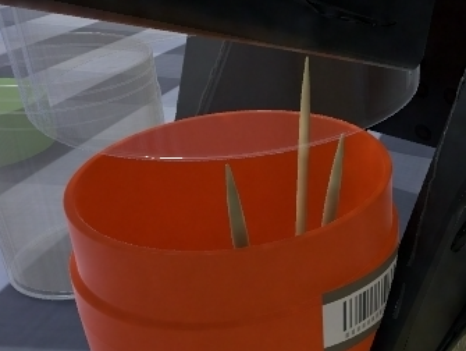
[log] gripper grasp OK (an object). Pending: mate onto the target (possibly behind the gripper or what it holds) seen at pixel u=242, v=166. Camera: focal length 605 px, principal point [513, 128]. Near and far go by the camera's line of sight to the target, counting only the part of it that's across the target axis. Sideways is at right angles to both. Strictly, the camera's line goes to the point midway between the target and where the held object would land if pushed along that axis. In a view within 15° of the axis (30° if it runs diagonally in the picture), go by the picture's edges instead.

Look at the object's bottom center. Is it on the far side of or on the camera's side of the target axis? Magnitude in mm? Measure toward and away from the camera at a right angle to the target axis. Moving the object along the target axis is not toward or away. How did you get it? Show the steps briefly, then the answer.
Bottom at [243, 80], target at [242, 166]
Gap along the axis ≈ 14.7 mm
Pushed straight on, it lands at [253, 173]
Its miss has a component of 8.6 px towards the camera
Scale that way ≈ 3.09 px/mm
Offset = 8.6 / 3.09 = 2.8 mm
So: 2.8 mm to the camera's side
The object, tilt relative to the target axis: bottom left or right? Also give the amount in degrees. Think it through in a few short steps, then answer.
Bottom at [243, 80]
10 mm back along its center line: [235, 8]
If it were straight, that would be at [236, 8]
The difference has a component of 1.6 px left
At about 8.32 px/mm, that's 1.6 / 8.32 = 0.2 mm
Its top leans asin(0.2 / 10) = 1° that way, so its bottom points right
So: 1 degree right
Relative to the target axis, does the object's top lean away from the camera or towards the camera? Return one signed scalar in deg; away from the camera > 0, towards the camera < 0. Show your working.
If it were straight, the object would be seen about 70° from end-on
It's seen about 70° from end-on
Its top leans 70 - 70 = 0°
So: 0
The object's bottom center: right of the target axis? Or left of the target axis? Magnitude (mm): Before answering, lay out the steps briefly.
Bottom at [243, 80], target at [242, 166]
Gap along the axis ≈ 14.7 mm
Pushed straight on, it lands at [253, 173]
Its miss has a component of 10.0 px right
Scale that way ≈ 7.31 px/mm
Offset = 10.0 / 7.31 = 1.4 mm
So: 1.4 mm right
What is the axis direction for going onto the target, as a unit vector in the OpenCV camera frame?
[-0.08, 0.91, 0.41]
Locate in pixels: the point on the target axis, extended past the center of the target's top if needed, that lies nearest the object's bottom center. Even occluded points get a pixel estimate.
[232, 74]
